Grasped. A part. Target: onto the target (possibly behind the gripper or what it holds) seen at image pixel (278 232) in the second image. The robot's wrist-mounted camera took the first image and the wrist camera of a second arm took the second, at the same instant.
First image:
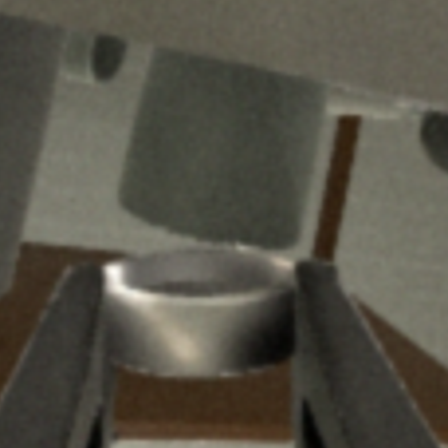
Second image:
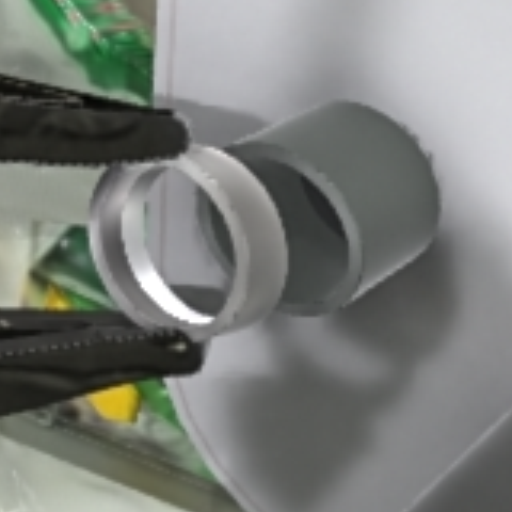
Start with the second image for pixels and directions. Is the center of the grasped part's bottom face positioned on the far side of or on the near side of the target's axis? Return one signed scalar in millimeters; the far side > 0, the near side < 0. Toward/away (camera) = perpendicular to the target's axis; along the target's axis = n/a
6.5
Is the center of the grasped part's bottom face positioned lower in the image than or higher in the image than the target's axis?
higher
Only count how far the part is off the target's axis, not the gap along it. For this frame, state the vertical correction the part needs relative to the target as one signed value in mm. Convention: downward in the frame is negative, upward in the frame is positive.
-3.5 mm
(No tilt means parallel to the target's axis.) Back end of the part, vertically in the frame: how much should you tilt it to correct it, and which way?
13.1°, down
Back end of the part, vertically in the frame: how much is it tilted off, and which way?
13.1°, up
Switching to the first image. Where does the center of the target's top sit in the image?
[207, 215]
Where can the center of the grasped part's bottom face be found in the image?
[199, 271]
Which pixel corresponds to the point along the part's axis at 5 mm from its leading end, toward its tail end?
[199, 312]
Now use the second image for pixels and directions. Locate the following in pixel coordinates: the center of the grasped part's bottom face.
[209, 240]
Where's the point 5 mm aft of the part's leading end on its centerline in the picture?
[182, 245]
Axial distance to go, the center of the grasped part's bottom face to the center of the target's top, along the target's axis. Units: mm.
5.1 mm
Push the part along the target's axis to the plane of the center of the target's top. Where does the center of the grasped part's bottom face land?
[232, 228]
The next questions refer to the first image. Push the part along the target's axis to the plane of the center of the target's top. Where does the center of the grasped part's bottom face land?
[207, 230]
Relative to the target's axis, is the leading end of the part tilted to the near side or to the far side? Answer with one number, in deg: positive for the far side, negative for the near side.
2.8
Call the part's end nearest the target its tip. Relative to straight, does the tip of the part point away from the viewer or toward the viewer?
away
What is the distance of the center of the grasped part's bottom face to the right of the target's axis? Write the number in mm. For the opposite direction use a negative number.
0.4
